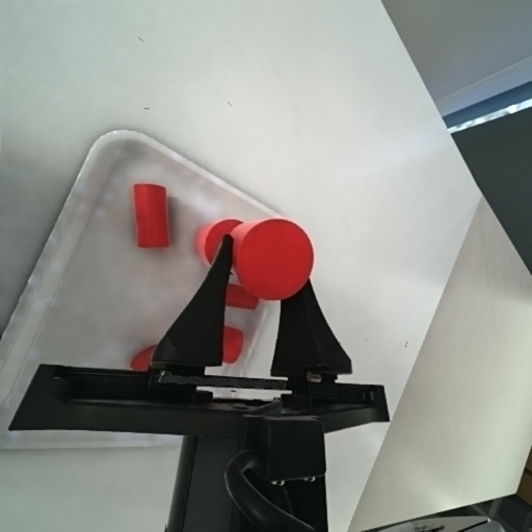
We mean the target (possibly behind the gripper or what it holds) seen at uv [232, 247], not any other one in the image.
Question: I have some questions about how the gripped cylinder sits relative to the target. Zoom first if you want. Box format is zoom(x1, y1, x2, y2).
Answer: zoom(150, 150, 300, 300)
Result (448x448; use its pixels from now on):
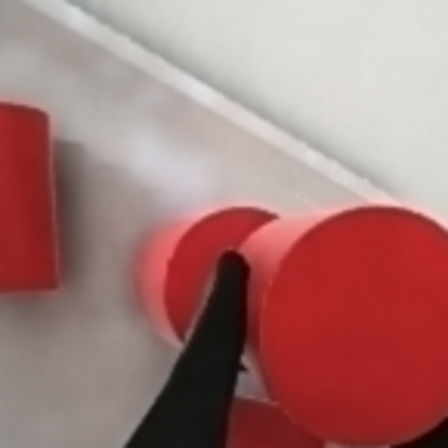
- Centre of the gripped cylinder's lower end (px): (310,303)
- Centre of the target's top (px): (247,290)
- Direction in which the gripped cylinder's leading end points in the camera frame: [-0.31, -0.16, 0.94]
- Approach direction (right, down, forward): [-0.45, -0.13, 0.89]
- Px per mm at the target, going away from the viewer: 3.5

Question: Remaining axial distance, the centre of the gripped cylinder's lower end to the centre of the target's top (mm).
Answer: Hard to tell from this far: probably 9 to 28 mm. A closer look would help.
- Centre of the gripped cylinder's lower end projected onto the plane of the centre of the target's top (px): (282,298)

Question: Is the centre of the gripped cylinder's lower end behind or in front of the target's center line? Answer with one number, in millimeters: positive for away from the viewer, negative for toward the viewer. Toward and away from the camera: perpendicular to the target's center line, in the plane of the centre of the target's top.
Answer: 10.3

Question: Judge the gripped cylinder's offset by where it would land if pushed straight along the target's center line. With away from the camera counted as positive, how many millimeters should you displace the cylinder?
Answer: -10.3 mm

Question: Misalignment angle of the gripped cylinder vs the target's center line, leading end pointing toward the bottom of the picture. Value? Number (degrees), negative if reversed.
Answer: -3

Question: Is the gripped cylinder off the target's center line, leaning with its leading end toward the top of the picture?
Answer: Yes

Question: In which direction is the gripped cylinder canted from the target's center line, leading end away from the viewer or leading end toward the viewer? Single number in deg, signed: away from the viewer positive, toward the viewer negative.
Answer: 8

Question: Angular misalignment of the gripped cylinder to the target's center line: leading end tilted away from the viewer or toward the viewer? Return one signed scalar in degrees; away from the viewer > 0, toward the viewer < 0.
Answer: 8
